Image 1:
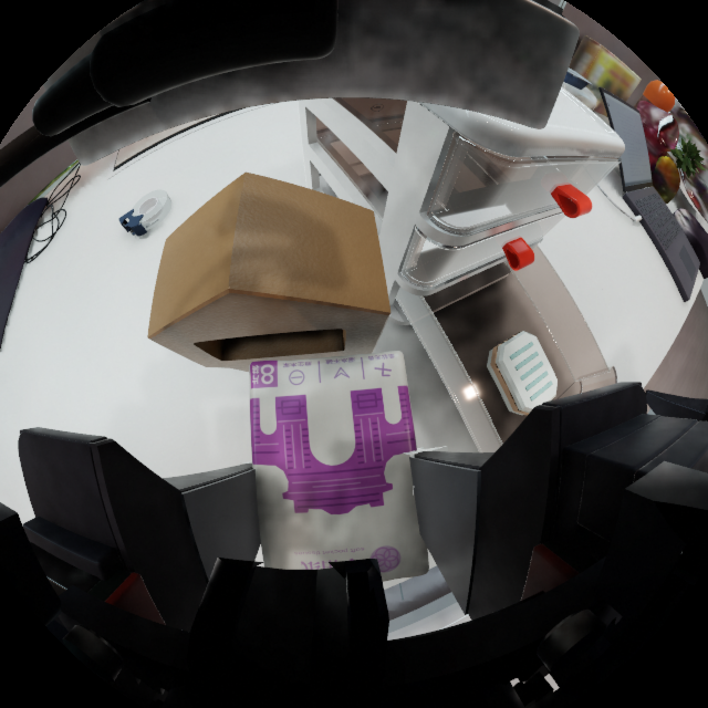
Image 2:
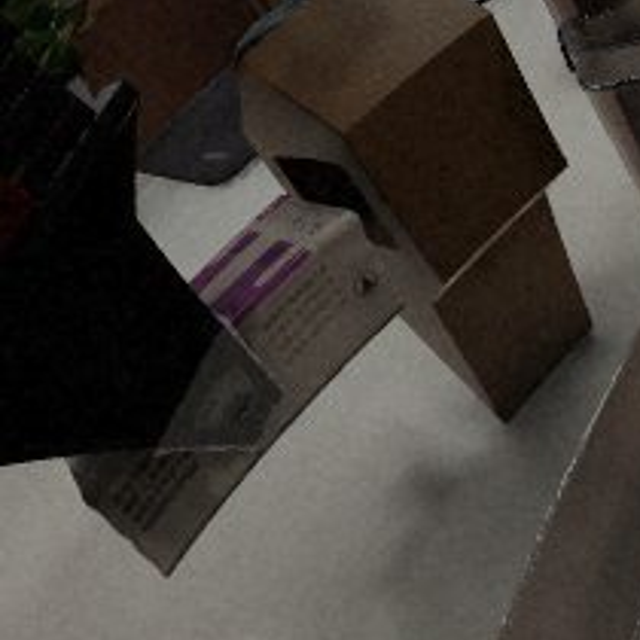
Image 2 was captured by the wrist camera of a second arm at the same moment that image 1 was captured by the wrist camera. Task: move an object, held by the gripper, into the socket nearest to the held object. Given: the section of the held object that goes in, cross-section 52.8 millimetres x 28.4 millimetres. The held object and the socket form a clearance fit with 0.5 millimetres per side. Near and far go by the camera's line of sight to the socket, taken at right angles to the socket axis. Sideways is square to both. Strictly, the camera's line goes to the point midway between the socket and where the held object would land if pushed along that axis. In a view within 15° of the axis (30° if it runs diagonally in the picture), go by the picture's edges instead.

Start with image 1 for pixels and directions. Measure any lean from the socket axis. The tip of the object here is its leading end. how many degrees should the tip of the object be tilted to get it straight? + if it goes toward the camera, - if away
+6°
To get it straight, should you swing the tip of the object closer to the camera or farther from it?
closer
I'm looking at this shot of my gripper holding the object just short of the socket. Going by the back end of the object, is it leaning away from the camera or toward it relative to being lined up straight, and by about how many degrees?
Toward the camera, 6°
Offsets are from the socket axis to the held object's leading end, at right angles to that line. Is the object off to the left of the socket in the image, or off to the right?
It's off to the right.
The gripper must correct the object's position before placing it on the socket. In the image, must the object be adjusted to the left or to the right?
To the left
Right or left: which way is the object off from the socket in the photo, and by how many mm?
Right, 19.5 mm
